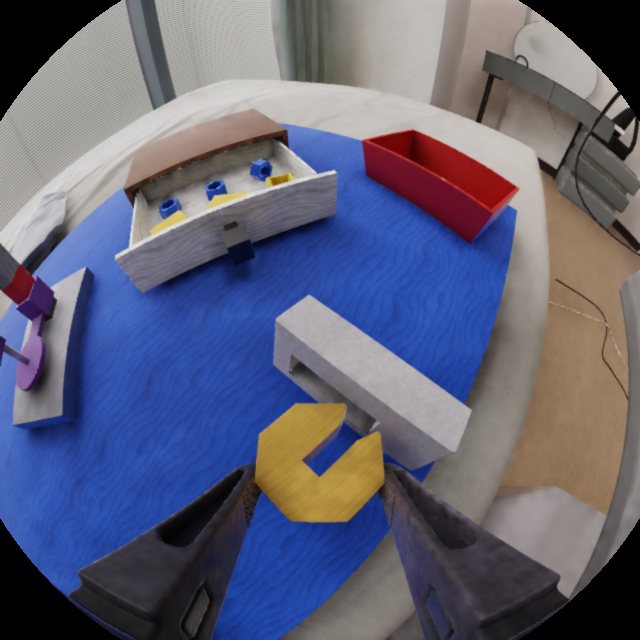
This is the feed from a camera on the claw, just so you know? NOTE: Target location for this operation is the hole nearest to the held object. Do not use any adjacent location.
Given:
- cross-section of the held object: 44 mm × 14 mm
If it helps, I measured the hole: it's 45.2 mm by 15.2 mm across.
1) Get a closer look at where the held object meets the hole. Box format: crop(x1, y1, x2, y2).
crop(230, 320, 490, 580)
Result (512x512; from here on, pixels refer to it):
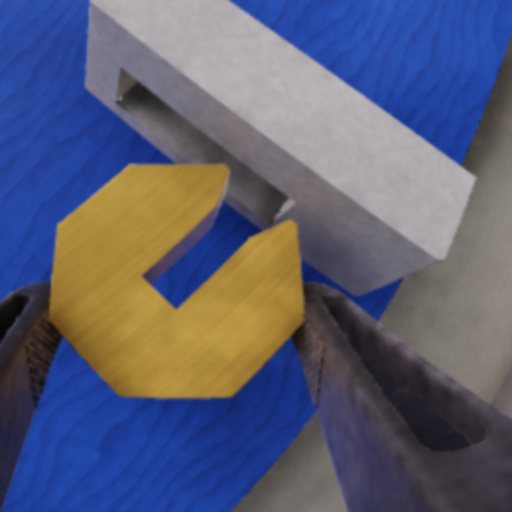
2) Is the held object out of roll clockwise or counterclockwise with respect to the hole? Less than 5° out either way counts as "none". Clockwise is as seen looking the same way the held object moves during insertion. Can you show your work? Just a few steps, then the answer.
Across its leading end, its midline runs from (217, 172) to (296, 238)
Matched to the hole, that would run from (218, 169) to (294, 240)
So it's rolled about 8° counterclockwise
=> Counterclockwise
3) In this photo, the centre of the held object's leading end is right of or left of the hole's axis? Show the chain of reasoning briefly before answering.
Leading end at (256, 205), hole at (197, 149)
Gap along the axis ≈ 3.3 mm
Pushed straight in, it lands at (265, 193)
Its miss has a component of 80.2 px right
Scale that way ≈ 4.8 px/mm
Offset = 80.2 / 4.8 = 16.7 mm
=> Right
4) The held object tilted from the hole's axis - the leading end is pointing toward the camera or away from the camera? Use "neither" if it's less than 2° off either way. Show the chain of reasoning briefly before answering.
If it were straight, the held object would be seen about 64° from end-on
It's seen about 72° from end-on
Its back end leans 72 - 64 = 8° away from the camera, so its leading end points toward the camera
=> Toward
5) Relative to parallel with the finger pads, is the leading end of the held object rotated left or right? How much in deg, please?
Right, 45°
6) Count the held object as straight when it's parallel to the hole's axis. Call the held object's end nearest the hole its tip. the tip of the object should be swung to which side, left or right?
left
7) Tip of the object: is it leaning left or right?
Right.
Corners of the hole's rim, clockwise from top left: (120, 66), (295, 202), (270, 225), (115, 102)
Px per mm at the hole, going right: 4.7
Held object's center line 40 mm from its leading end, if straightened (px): (123, 362)
